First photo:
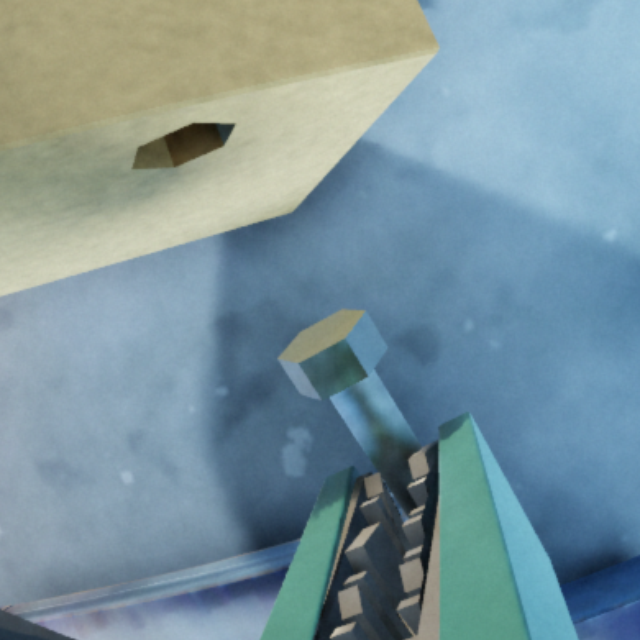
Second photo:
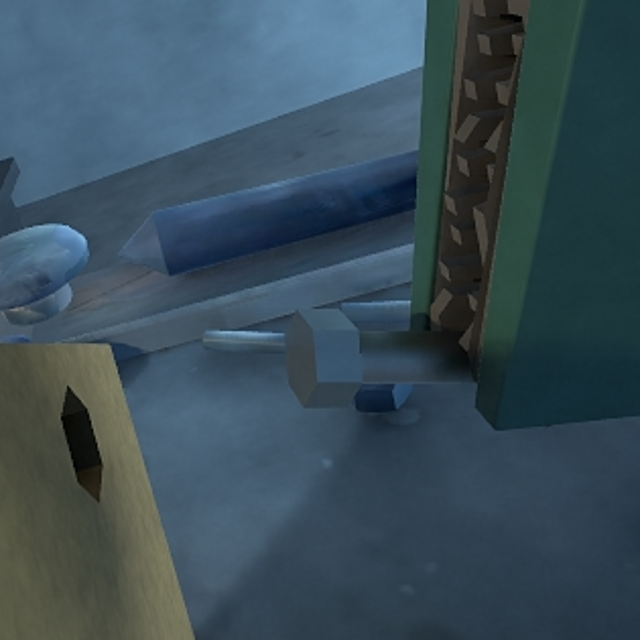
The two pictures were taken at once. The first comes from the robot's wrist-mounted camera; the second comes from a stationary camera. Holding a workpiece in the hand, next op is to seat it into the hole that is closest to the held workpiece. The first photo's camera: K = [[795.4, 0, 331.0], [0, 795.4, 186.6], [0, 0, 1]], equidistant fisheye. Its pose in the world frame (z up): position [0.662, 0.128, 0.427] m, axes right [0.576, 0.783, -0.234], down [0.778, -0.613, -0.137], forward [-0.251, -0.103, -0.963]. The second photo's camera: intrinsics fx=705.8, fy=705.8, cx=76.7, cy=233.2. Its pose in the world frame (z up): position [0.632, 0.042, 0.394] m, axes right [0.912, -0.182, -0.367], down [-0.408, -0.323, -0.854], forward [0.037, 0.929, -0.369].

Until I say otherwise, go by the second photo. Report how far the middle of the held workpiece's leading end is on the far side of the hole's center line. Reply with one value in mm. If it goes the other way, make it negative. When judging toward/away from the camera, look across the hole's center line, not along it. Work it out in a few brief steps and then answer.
The second photo: leading end at (300, 357), hole at (83, 442)
The first photo: leading end at (321, 335), hole at (183, 146)
Let g be the gap along the axis, d the offset away from the second photo's camera, and s the offset downward in the second photo
s ≈ -2.6 mm
In the second photo it looks 26.5 mm out along the axis: 0.96 g + 0.27 d = 26.5
In the first photo it looks 7.2 mm across the axis (right is positive): 0.95 d - 0.32 s = 7.2
Solving: g = 25.7 mm, d = 6.7 mm
Final answer: 6.7
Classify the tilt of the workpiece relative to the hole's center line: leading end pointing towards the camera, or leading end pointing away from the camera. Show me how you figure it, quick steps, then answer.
If it were straight, the workpiece would be seen about 92° from end-on
It's seen about 109° from end-on
Its tail end leans 109 - 92 = 17° away from the camera, so its leading end points towards the camera
Final answer: Towards
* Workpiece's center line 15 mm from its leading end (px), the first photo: (386, 439)
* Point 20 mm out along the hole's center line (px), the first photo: (241, 309)
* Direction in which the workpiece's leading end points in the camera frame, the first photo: [-0.50, -0.85, -0.15]
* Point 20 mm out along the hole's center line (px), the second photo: (257, 395)
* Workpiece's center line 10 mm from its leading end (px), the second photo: (385, 357)
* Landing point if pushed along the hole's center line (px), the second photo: (91, 416)
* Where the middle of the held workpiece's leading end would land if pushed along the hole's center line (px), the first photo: (241, 125)
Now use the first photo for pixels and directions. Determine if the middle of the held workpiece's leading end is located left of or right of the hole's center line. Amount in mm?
7.2 mm right
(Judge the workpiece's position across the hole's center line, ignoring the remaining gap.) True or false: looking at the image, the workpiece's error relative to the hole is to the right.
True
